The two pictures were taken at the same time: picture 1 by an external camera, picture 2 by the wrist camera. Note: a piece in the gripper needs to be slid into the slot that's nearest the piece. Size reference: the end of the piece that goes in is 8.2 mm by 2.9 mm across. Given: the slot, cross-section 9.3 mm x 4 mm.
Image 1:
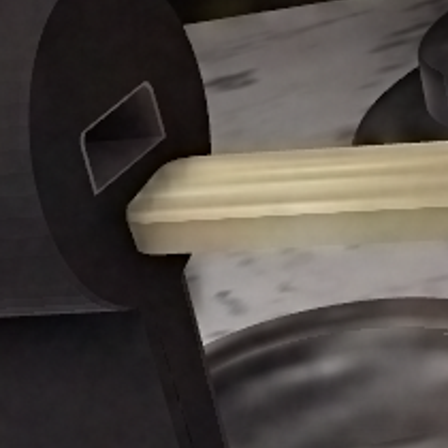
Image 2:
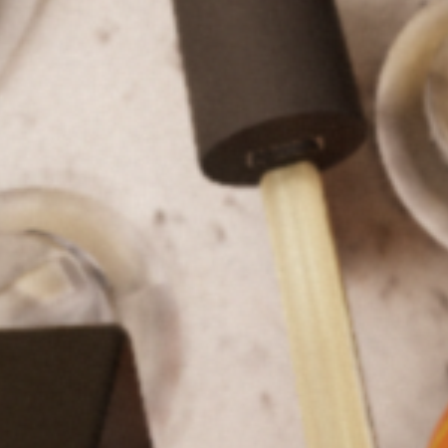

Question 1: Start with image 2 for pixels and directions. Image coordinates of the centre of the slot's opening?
(284, 151)

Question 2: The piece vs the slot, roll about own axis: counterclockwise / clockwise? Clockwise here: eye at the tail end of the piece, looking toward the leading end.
Counterclockwise

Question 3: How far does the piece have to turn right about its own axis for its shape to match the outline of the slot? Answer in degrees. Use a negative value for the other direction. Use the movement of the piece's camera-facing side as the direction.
8

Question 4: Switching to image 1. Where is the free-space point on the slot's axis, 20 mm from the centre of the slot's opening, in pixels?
(388, 115)

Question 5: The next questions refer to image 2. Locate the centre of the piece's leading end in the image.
(288, 170)

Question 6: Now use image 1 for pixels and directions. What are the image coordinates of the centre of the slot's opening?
(122, 136)

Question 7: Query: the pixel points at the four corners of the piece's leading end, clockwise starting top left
(170, 155), (183, 192), (131, 255), (117, 217)

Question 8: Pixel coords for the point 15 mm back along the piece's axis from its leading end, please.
(347, 194)

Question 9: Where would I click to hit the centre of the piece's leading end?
(151, 204)

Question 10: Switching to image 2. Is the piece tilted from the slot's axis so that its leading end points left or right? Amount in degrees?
Right, 1°

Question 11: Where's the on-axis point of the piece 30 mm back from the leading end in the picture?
(336, 416)

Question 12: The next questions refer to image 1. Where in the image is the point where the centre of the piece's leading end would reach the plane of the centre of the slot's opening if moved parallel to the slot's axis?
(141, 205)

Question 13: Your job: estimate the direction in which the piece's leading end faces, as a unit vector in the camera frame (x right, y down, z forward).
[-0.81, 0.05, 0.58]

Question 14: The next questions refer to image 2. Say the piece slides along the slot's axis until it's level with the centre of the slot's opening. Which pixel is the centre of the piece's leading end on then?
(287, 165)

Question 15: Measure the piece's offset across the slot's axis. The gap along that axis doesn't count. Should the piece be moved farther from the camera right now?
No

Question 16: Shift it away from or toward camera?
Toward

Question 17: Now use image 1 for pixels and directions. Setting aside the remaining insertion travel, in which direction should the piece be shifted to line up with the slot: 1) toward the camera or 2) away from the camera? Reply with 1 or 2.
1
